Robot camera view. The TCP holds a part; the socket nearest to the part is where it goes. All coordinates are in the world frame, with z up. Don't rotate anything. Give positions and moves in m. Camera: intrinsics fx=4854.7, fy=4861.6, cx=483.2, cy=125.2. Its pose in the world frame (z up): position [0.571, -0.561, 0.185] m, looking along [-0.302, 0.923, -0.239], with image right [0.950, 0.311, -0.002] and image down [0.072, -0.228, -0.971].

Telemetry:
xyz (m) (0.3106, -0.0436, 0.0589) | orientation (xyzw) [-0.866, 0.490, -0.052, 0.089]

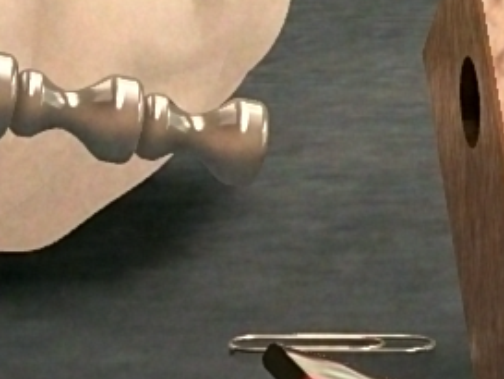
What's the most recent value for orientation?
[-0.866, 0.490, -0.052, 0.089]
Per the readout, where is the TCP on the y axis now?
-0.0436
